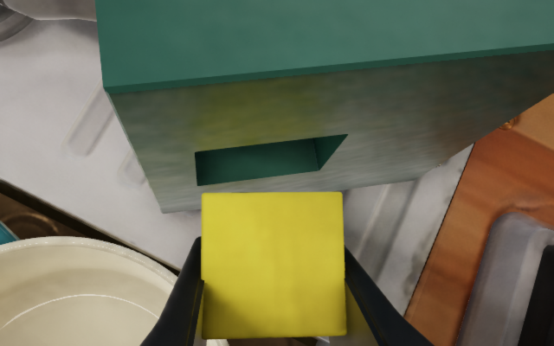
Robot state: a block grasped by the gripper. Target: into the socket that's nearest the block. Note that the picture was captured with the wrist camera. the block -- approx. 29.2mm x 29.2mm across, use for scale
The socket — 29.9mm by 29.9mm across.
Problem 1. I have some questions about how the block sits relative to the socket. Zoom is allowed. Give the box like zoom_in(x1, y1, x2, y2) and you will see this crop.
zoom_in(110, 56, 400, 346)
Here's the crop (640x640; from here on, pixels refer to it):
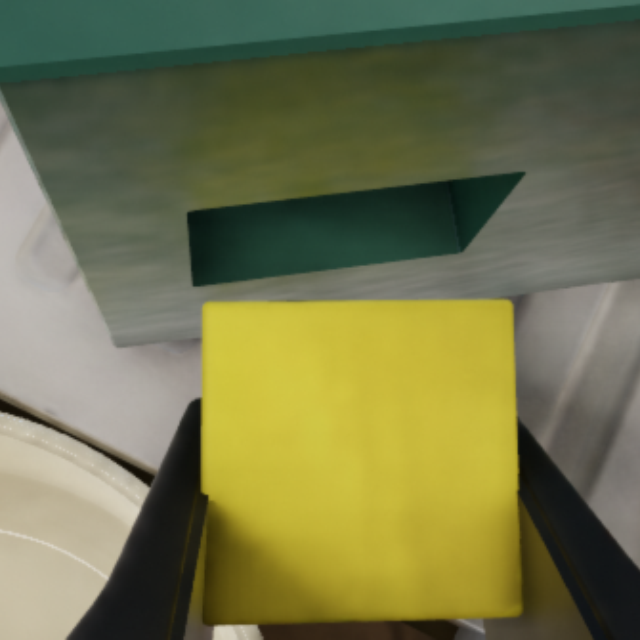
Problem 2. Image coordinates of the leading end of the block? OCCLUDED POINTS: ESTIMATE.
[349, 315]
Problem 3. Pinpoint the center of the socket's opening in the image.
[343, 235]
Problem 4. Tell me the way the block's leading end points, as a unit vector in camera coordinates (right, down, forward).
[-0.02, -0.99, 0.15]
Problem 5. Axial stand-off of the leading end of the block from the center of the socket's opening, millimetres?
6.1 mm
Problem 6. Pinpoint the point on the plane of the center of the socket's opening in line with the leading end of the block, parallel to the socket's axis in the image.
[340, 258]
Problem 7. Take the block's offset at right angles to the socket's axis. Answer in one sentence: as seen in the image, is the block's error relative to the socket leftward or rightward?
Its error is leftward.
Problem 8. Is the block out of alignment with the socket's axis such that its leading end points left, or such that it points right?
Right
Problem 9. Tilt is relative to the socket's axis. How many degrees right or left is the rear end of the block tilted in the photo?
8° left.
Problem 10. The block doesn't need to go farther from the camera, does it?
No, it doesn't.
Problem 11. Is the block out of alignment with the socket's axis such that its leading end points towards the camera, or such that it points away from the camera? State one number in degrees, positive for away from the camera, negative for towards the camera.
-4
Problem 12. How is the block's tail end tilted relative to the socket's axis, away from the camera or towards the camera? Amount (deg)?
Away, 4 degrees
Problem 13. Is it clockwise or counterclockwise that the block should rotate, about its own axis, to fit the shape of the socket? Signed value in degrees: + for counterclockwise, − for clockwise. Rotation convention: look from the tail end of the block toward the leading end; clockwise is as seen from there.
-3
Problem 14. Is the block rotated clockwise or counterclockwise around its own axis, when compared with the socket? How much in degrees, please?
Counterclockwise, 3 degrees
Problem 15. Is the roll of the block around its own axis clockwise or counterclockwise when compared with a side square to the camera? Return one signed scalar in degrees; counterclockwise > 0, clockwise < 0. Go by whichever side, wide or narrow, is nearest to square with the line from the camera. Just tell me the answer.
-4
